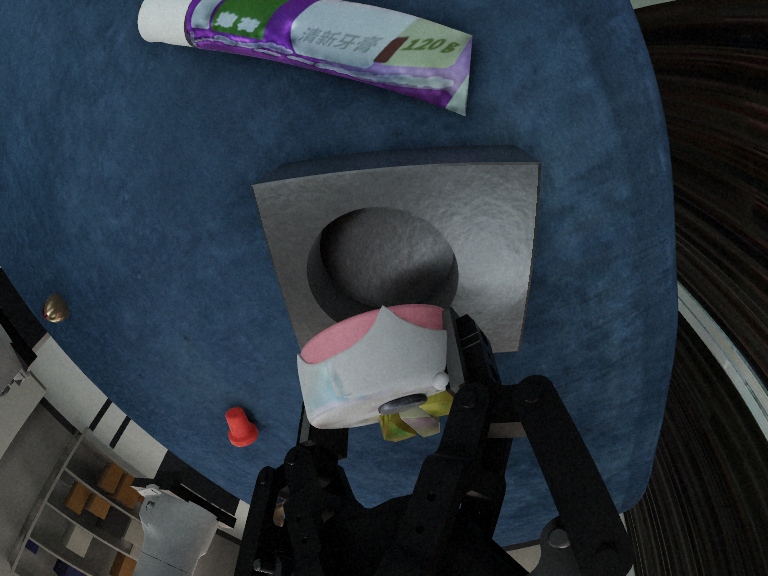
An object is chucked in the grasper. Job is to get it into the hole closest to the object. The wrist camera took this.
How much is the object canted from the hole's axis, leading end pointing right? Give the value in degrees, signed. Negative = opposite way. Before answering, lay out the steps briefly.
Leading end at (376, 341)
30 mm back along its center line: (396, 408)
If it were straight, that would be at (368, 395)
The difference has a component of 30.8 px right
At about 2.6 px/mm, that's 30.8 / 2.6 = 11.8 mm
Its tail end leans asin(11.8 / 30) = 23° that way, so its leading end points left
So: -23
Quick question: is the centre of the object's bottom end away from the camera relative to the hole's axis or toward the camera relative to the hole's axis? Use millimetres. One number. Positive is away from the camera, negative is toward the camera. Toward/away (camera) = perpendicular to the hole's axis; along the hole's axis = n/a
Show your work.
Leading end at (376, 341), hole at (381, 279)
Gap along the axis ≈ 25.6 mm
Pushed straight in, it lands at (382, 306)
Its miss has a component of 26.1 px away from the camera
Scale that way ≈ 1.73 px/mm
Offset = 26.1 / 1.73 = 15.1 mm
So: 15.1
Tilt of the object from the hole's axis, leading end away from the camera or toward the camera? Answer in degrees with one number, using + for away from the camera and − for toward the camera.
-25
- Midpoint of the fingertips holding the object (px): (386, 359)
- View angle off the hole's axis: 32 degrees
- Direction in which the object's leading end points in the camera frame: [-0.27, -0.84, 0.47]
